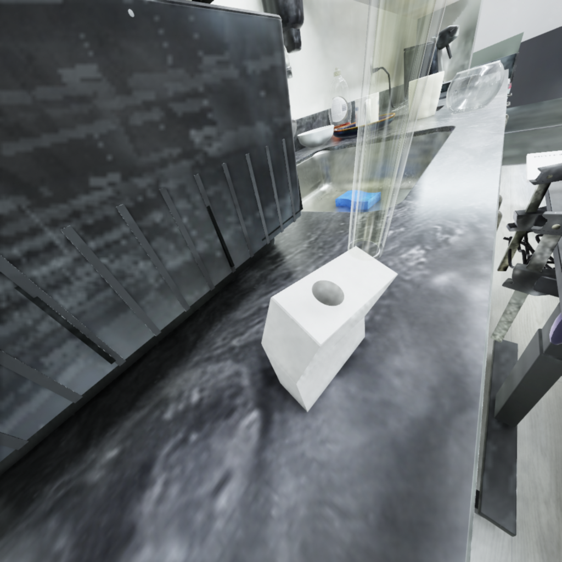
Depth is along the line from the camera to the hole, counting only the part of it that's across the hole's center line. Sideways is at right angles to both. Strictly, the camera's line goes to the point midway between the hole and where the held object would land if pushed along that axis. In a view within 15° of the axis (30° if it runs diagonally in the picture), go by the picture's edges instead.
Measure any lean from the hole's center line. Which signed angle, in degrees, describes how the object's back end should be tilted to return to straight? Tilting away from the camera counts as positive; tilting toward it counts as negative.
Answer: +11°
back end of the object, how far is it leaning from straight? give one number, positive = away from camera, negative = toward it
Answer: -11°
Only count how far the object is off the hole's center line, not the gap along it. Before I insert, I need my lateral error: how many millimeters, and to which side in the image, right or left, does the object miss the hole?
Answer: 4 mm, right
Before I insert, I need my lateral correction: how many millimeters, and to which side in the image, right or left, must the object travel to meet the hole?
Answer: 4 mm, left
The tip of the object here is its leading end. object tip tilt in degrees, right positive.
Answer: 15
